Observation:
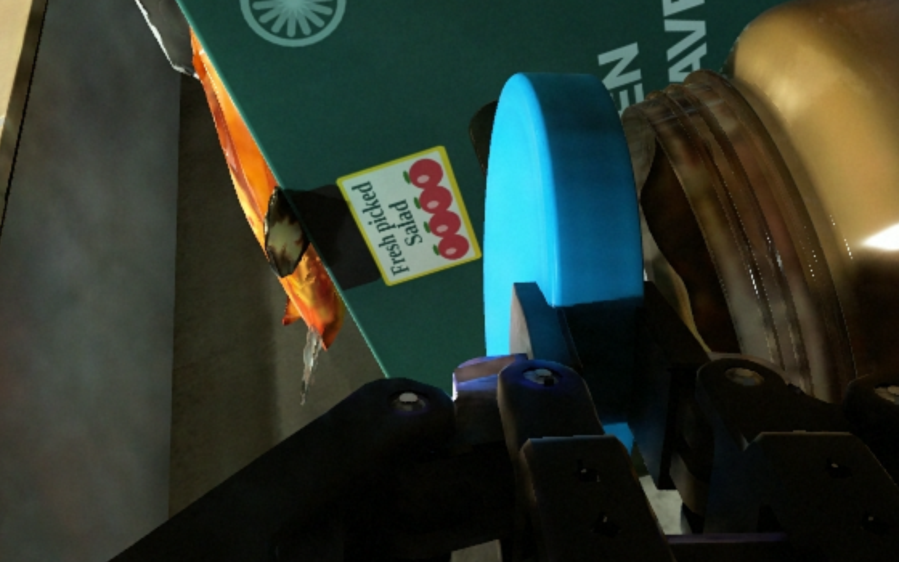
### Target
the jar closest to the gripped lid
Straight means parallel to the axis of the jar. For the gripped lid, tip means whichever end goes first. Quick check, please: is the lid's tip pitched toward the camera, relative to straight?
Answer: No
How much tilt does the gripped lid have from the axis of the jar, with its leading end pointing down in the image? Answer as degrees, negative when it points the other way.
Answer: +15.4
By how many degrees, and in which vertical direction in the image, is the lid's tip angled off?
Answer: 15.4° down
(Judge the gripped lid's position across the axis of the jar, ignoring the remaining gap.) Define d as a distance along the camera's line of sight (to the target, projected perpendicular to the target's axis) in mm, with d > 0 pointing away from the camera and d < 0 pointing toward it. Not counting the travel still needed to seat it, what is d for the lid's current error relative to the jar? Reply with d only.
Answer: 8
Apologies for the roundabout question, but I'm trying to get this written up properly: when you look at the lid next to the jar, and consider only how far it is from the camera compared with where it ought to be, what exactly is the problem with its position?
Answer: It's too far from the camera
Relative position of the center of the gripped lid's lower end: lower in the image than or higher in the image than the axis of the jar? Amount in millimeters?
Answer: 8 mm higher
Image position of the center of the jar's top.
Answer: (682, 301)
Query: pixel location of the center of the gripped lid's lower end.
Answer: (581, 293)
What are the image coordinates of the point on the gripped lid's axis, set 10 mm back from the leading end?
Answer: (536, 294)
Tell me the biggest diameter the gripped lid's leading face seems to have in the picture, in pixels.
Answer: 440
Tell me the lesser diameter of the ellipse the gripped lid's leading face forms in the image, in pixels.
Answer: 103
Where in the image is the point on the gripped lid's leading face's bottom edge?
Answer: (590, 514)
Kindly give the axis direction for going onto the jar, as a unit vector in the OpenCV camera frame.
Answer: [0.95, -0.29, -0.09]
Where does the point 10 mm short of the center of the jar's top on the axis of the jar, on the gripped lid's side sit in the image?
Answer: (635, 315)
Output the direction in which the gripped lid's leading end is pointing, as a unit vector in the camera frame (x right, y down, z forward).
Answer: [1.00, -0.02, 0.07]
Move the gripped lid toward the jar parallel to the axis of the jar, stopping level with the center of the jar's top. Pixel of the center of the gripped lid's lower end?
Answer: (665, 268)
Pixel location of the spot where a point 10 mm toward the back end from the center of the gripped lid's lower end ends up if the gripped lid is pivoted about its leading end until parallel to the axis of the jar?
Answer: (537, 307)
